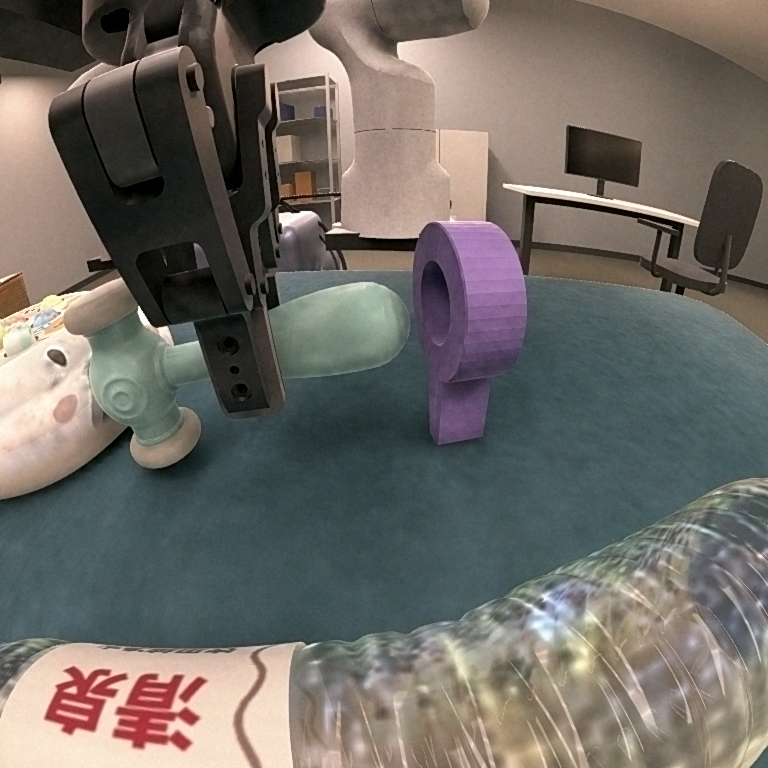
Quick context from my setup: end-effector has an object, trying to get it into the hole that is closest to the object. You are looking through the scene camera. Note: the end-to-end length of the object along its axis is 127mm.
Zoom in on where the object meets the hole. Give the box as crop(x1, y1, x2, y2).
crop(50, 100, 510, 560)
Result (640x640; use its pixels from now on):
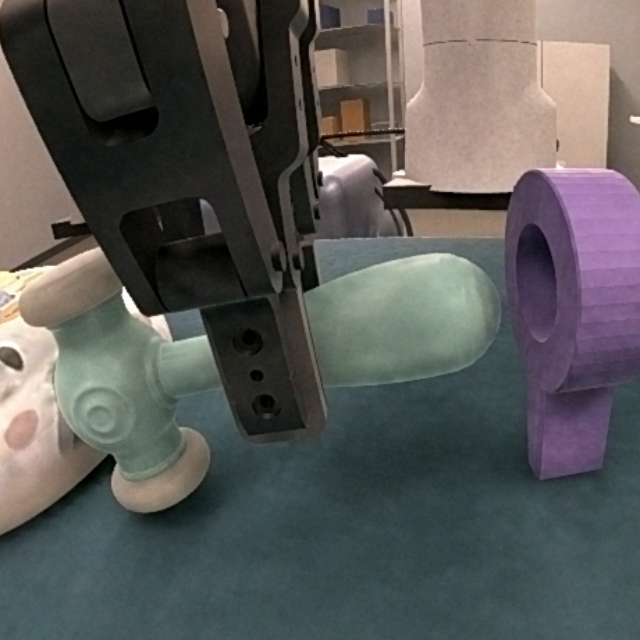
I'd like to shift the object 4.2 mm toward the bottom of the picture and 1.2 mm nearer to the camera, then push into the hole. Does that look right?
Not yet. That move goes the wrong way. Tilt the object's tail end 5 degrees toward the top of the picture and 4 degrees nearer to the camera, pivoting on its leading end. Shift the object 4.2 mm toward the top of the picture and 1.2 mm nearer to the camera. Then slide it straight in.
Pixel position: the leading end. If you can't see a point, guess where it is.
[499, 301]
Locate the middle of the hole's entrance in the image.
[534, 282]
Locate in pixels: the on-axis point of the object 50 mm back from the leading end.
[307, 339]
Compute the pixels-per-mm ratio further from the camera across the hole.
1.2
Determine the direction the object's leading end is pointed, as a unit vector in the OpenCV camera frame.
[0.98, -0.20, 0.08]
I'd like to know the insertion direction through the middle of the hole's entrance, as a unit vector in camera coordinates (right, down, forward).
[0.98, -0.13, 0.16]
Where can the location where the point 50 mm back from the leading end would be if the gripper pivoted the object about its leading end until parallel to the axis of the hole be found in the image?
[303, 324]
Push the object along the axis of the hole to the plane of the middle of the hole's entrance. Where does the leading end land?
[534, 298]
